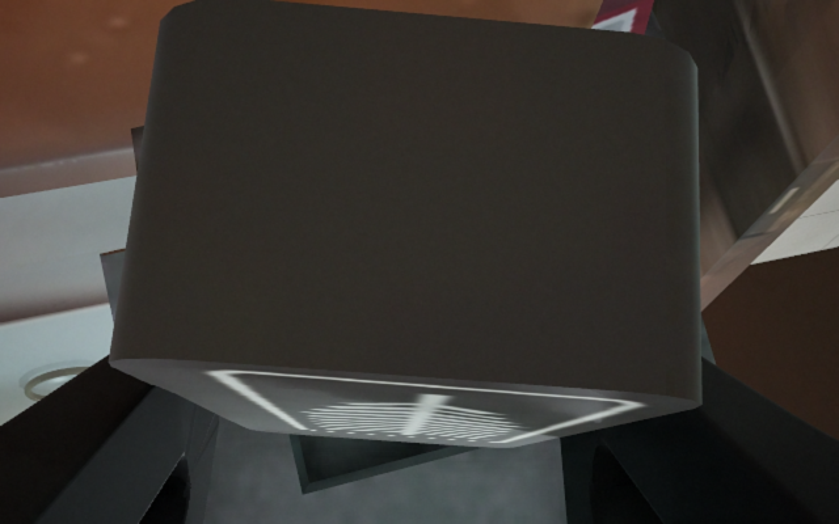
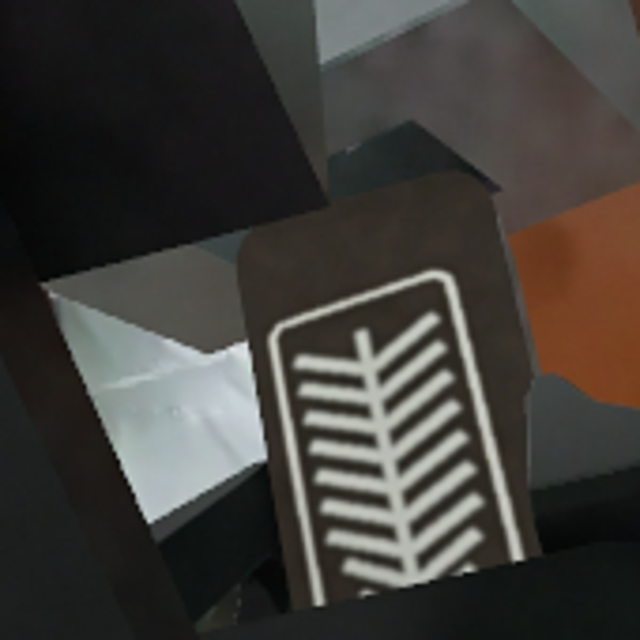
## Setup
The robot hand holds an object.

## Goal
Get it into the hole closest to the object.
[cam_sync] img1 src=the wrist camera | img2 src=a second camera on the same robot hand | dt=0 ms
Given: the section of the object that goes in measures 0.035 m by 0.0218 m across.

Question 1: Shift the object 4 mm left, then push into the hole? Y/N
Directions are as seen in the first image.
No. That move goes the wrong way. Tilt the object's rear end 6° toward the bottom of the picture, pivoting on its leading end. Roll it 18° counterclockwise, as seen from its rear end. Shift the object 4 mm right. Then guide it straight in.
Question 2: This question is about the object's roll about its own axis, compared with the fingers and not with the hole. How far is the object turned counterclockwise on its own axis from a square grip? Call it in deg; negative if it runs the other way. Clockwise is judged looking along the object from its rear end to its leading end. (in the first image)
-1
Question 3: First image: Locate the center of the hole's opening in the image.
[416, 369]
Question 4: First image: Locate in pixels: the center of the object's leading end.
[387, 361]
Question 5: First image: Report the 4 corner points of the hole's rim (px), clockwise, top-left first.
[261, 313], [524, 251], [570, 424], [302, 494]
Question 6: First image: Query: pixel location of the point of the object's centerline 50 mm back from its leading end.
[395, 283]
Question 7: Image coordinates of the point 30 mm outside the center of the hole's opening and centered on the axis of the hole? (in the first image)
[433, 362]
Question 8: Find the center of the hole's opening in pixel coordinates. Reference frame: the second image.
[337, 209]
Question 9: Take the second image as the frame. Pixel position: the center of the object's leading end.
[371, 222]
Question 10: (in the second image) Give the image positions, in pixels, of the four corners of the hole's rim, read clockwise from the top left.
[165, 230], [412, 118], [504, 189], [275, 285]
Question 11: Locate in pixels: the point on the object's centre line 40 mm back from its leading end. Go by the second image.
[433, 502]
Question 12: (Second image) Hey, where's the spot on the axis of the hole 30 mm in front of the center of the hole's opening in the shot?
[371, 411]
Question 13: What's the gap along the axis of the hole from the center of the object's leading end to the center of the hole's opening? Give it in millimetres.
3 mm
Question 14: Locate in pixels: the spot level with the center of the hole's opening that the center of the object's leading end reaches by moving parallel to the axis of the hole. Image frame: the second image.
[368, 204]
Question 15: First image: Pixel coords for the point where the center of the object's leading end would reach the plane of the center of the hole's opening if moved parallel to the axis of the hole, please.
[387, 362]
